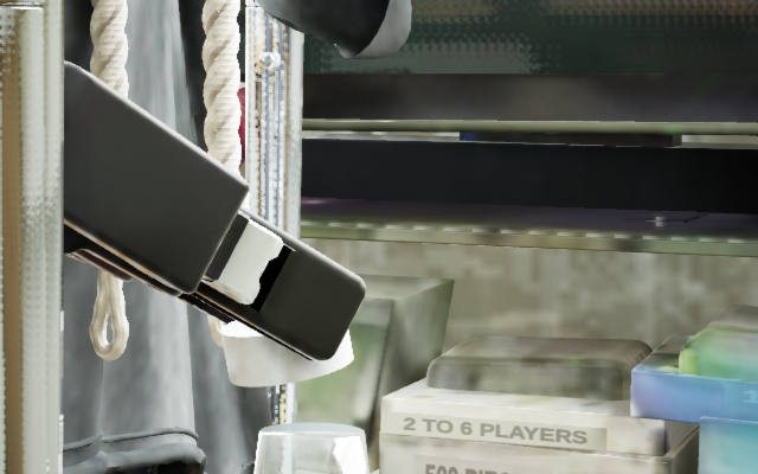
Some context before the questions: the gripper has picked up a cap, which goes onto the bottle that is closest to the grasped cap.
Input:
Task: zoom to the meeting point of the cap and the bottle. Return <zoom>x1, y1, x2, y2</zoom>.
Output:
<zoom>200, 234, 440, 474</zoom>
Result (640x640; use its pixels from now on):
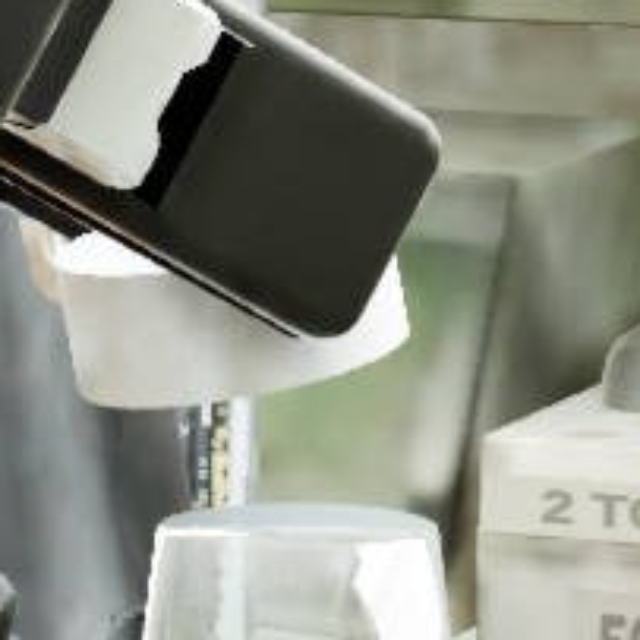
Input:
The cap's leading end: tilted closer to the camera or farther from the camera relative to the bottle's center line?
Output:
farther
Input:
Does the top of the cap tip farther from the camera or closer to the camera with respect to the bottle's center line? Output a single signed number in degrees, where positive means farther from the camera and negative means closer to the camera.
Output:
-4.2
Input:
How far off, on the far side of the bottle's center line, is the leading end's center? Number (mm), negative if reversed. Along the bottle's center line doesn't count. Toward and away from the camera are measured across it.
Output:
-2
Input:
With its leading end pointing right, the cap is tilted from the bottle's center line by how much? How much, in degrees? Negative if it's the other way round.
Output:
10.7
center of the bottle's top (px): [297, 527]
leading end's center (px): [243, 359]
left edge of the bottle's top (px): [154, 526]
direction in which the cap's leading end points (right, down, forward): [0.17, 0.97, 0.17]
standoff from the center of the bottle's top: 15 mm
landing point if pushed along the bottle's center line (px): [242, 531]
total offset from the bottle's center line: 5 mm
